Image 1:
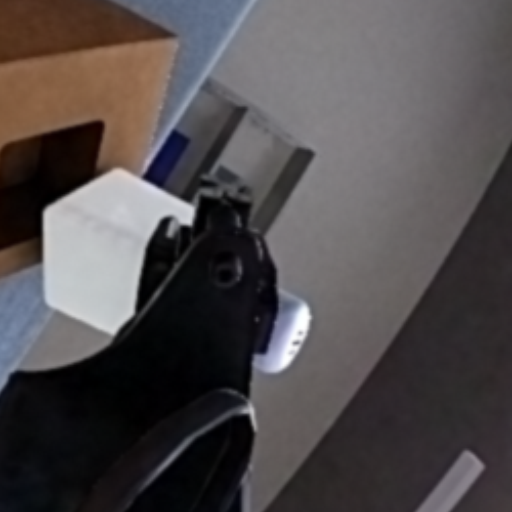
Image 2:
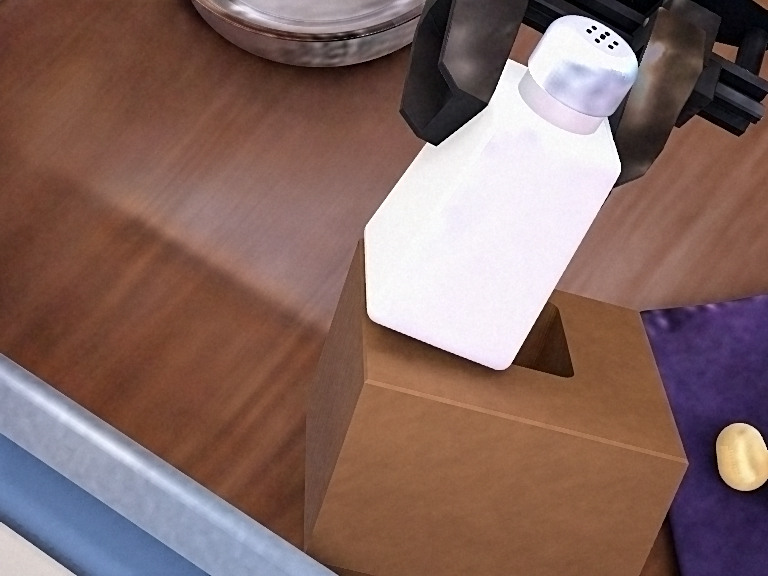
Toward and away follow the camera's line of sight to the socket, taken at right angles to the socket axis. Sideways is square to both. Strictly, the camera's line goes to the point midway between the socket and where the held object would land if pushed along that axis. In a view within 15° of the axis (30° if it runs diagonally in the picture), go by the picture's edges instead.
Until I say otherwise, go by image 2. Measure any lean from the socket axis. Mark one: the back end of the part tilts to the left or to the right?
right
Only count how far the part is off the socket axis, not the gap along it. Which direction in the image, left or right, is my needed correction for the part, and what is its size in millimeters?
Right, 14 mm
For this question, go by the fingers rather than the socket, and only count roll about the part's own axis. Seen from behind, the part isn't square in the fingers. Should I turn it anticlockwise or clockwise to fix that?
clockwise
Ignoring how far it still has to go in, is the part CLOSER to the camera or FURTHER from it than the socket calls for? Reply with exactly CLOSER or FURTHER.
CLOSER
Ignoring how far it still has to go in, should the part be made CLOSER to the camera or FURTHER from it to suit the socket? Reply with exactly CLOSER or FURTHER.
FURTHER
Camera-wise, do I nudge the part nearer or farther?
farther
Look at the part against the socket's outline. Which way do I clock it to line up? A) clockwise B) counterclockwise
A
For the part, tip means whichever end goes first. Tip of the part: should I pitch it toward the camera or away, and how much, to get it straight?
Toward, 6°
